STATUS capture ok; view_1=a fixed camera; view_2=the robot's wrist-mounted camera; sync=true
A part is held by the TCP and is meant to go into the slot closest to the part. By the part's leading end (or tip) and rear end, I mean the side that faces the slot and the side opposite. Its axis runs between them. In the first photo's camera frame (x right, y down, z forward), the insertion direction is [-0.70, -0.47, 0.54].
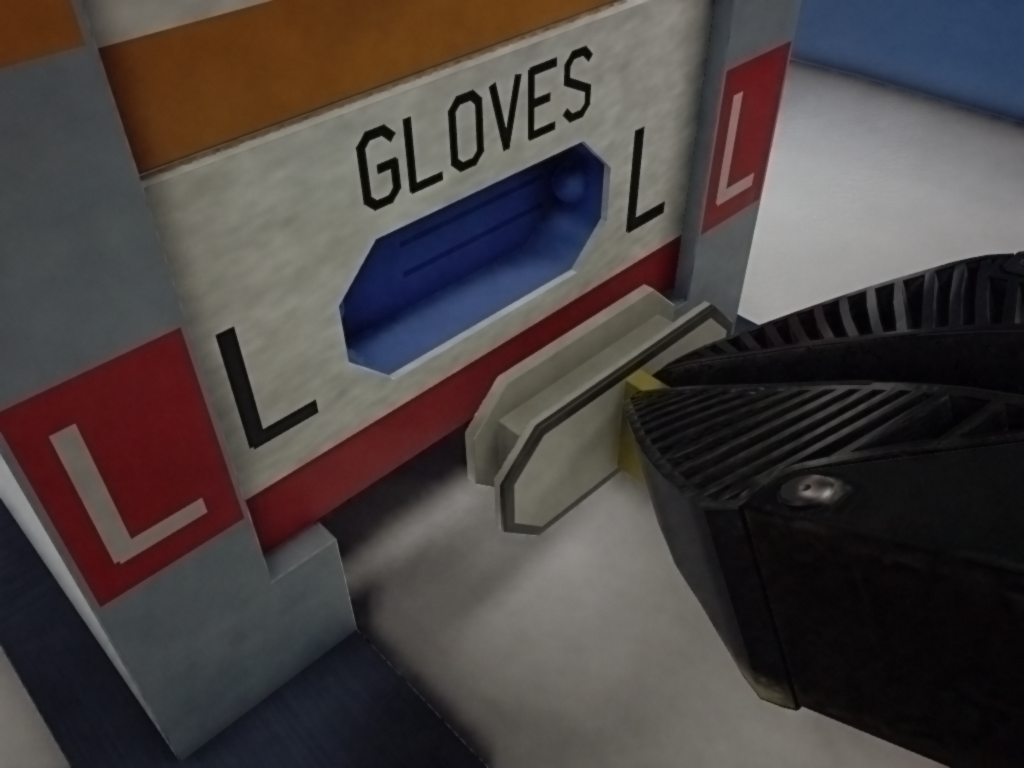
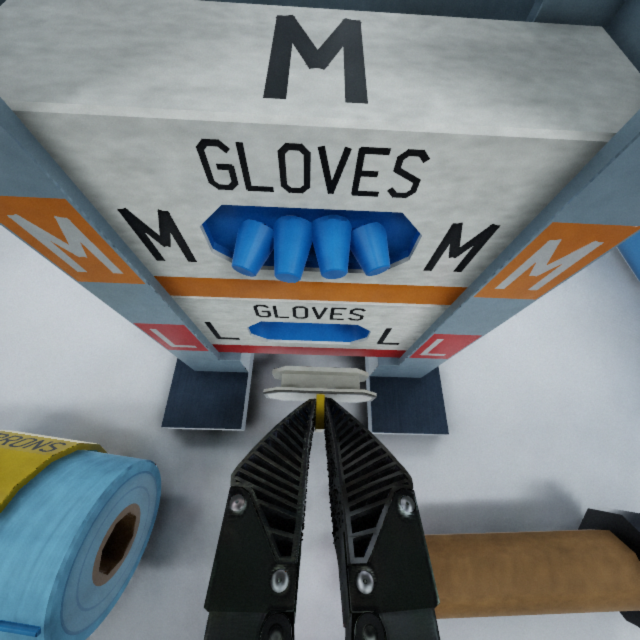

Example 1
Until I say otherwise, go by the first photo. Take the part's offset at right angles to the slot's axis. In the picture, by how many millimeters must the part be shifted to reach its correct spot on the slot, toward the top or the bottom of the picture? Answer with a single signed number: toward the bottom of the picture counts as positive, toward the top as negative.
-10.7 mm

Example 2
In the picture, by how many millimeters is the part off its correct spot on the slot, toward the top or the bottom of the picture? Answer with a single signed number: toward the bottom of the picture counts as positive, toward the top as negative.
+10.7 mm

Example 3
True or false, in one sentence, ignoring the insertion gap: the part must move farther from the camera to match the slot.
False, it must not move farther from the camera.

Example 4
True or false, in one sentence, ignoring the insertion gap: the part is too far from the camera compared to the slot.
True, it is too far from the camera.
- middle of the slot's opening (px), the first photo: (489, 258)
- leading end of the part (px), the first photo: (571, 382)
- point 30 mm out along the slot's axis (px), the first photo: (632, 340)
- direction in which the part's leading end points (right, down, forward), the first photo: [-0.69, -0.47, 0.55]
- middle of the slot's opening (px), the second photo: (309, 333)
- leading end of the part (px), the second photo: (320, 373)
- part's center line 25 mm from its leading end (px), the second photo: (319, 422)
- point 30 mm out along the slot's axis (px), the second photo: (306, 397)
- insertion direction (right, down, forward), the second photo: [0.02, -0.91, 0.42]
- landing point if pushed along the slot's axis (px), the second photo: (320, 349)
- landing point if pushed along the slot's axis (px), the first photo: (519, 349)
